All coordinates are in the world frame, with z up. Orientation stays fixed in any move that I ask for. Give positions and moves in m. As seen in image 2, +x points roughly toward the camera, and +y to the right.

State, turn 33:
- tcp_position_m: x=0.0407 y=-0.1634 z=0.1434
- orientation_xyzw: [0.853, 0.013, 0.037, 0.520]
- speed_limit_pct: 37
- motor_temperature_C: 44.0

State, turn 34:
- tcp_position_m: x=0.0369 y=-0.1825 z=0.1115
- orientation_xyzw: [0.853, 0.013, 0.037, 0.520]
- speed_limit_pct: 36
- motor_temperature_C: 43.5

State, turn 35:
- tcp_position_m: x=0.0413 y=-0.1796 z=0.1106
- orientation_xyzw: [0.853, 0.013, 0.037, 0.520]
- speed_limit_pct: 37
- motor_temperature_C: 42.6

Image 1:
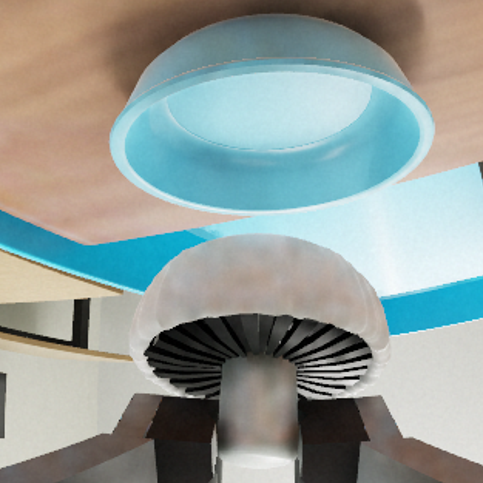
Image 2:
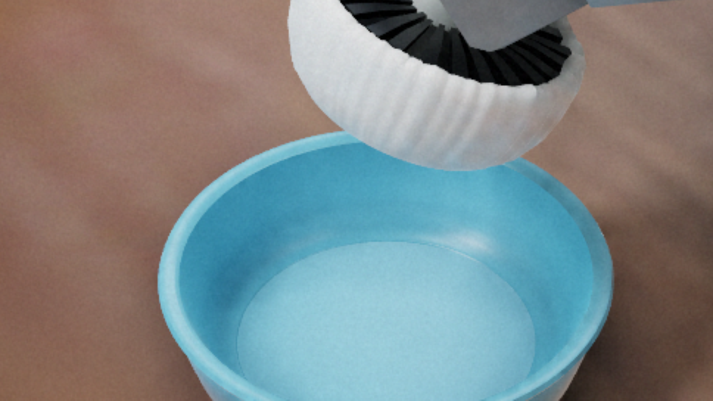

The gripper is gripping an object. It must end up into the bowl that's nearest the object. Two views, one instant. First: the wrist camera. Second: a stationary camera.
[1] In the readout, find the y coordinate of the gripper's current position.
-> -0.1796
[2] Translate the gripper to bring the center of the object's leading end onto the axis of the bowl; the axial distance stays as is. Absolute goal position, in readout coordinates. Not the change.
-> x=0.0453 y=-0.1829 z=0.1106
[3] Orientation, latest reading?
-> [0.853, 0.013, 0.037, 0.520]
